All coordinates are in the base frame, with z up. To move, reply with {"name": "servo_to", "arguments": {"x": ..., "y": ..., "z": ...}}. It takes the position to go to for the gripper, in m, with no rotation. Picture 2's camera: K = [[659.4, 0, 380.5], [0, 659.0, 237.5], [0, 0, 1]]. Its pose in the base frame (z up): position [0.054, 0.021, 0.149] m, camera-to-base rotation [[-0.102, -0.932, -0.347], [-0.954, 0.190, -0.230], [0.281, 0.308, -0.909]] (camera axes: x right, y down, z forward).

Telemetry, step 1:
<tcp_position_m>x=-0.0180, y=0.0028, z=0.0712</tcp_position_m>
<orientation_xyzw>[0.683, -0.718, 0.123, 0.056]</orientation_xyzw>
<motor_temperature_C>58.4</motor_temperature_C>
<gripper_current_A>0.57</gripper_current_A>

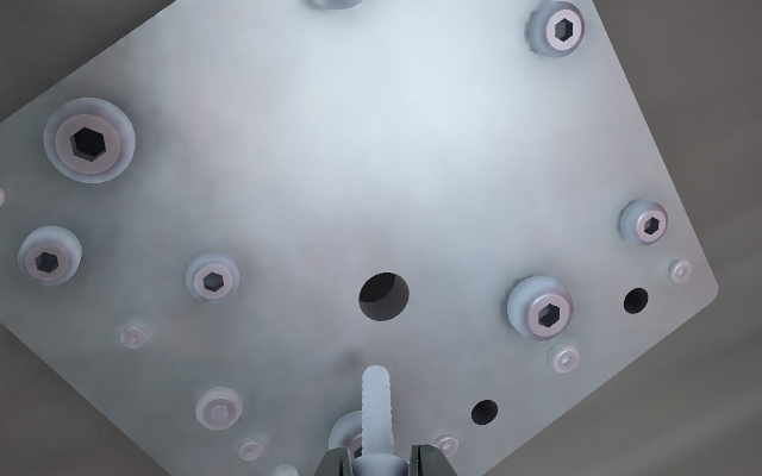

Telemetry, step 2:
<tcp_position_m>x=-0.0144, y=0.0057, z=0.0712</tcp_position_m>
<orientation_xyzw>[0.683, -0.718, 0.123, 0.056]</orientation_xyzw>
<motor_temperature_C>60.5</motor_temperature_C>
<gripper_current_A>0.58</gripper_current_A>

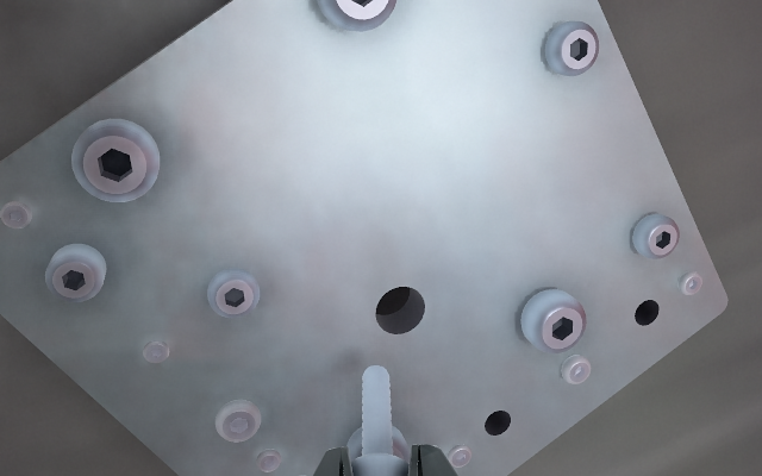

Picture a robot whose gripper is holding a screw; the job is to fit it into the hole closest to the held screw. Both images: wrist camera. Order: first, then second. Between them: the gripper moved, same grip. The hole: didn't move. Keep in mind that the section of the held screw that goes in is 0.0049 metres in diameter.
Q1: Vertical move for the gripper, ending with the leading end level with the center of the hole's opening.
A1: {"name": "servo_to", "arguments": {"x": -0.0144, "y": 0.0057, "z": 0.0623}}

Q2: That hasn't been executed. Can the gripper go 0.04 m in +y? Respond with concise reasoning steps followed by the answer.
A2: Now at x=-0.0144, y=0.0057, z=0.0712
Move by x=0.0000, y=0.0400, z=0.0000
x: -0.0144 + 0.0000 = -0.0144
y: 0.0057 + 0.0400 = 0.0457
z: 0.0712 + 0.0000 = 0.0712
Answer: {"name": "servo_to", "arguments": {"x": -0.0144, "y": 0.0457, "z": 0.0712}}

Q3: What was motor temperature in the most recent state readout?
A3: 60.5 C
